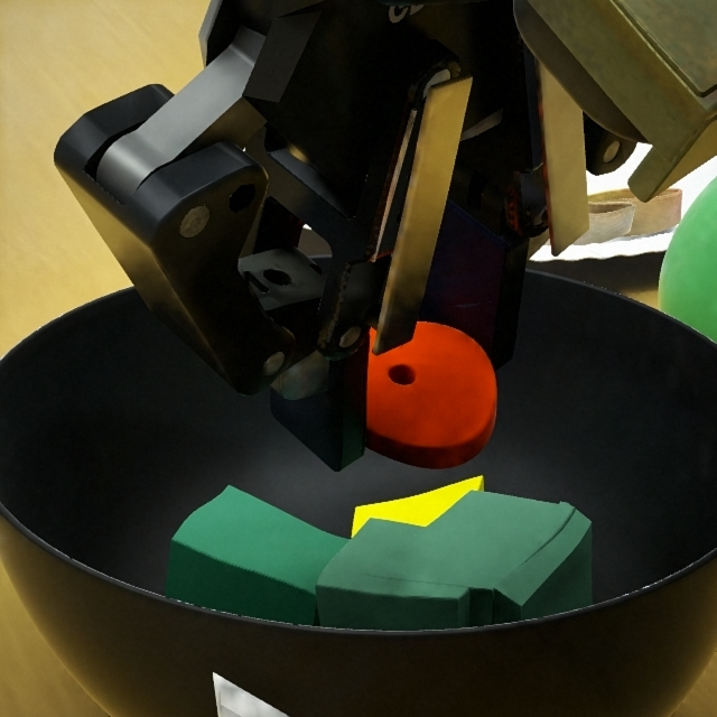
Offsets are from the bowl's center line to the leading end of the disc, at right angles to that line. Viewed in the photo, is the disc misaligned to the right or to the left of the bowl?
Right
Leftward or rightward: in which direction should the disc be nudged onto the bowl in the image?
Leftward
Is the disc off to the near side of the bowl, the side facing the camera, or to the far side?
near
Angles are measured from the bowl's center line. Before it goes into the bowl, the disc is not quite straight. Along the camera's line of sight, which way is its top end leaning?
Toward the camera
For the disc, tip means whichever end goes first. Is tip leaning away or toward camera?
away
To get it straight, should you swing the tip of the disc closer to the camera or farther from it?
closer
